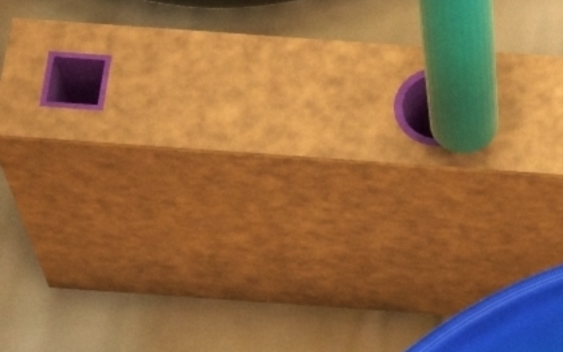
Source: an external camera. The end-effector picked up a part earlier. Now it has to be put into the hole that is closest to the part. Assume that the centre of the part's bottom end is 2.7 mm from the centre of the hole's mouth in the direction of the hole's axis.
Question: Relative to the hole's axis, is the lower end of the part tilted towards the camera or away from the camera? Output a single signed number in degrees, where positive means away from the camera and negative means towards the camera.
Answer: 0

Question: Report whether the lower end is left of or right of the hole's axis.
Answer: right

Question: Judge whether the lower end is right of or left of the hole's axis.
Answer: right

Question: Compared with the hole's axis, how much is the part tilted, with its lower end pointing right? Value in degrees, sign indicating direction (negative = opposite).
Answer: 0

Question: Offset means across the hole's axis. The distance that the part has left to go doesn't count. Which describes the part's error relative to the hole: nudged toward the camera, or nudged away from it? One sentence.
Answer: It's nudged toward the camera.
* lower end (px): x=464, y=129
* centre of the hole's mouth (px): x=439, y=106
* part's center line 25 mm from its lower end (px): x=456, y=14
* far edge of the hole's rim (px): x=436, y=74
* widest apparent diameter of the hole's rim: 74 px
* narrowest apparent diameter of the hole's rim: 64 px
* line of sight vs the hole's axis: 29 degrees
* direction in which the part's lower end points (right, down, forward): [-0.04, 0.41, 0.91]
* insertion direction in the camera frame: [-0.04, 0.42, 0.91]
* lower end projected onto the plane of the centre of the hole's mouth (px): x=465, y=141
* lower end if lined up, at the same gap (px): x=437, y=94
